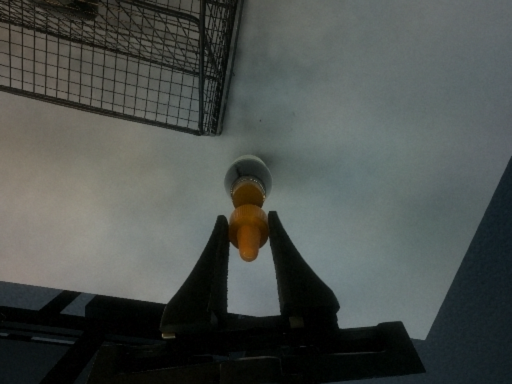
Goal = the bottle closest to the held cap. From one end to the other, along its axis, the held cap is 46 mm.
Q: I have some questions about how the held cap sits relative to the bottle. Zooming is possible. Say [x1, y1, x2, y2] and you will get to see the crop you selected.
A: [190, 160, 310, 280]
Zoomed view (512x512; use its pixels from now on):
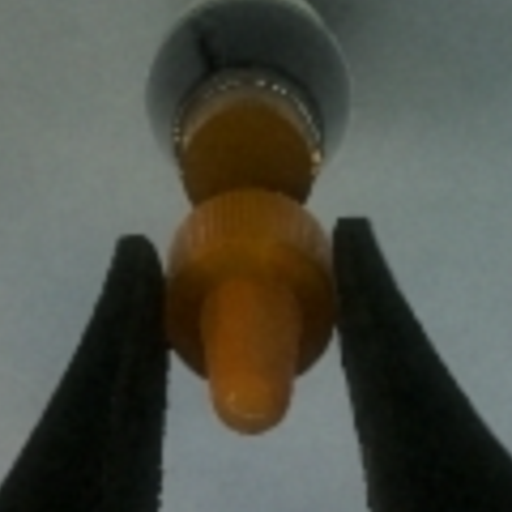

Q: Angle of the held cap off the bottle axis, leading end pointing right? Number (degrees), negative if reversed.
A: 0

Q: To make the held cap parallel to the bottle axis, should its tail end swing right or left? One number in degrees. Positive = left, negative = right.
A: 0

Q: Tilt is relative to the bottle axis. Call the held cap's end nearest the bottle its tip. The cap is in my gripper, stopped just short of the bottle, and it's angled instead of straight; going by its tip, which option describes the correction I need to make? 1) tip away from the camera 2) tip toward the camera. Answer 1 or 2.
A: 1

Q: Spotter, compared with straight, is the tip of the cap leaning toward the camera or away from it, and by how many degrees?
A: Toward the camera, 5°

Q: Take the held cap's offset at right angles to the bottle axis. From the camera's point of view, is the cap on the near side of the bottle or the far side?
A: The far side.
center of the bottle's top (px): (247, 172)
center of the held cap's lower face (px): (250, 264)
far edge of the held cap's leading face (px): (249, 337)
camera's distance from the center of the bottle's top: 16.6 cm
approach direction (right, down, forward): [-0.03, -0.24, 0.97]
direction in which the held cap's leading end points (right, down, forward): [-0.04, -0.32, 0.95]

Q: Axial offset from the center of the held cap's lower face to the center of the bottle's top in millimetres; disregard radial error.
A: Unclear at this size: about 0 to 17 mm. A closer look would settle it.
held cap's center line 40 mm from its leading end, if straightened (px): (249, 368)
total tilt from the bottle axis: 5°
